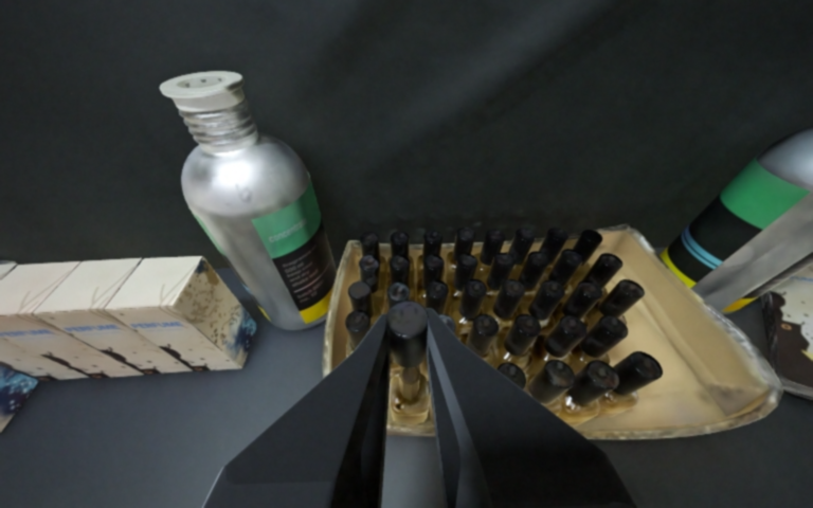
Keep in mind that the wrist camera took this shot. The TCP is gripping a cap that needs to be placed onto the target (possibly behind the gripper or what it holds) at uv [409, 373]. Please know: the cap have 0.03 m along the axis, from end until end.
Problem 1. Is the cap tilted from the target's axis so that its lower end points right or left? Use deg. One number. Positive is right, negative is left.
2

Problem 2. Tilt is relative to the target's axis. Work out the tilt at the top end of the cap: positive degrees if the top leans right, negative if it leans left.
-2°

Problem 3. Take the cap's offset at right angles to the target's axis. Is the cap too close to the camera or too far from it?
Too close

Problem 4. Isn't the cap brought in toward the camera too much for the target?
Yes

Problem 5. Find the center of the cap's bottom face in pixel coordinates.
(409, 350)

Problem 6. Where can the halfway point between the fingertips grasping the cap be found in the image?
(407, 323)

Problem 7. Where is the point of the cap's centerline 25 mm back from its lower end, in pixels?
(407, 323)

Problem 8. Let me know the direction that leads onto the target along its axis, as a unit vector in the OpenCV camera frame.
[0.00, 0.69, 0.73]

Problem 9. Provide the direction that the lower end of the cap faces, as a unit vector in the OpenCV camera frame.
[0.03, 0.67, 0.74]

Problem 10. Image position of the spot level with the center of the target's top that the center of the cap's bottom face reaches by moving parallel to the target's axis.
(408, 382)

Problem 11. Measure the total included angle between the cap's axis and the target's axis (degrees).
2°
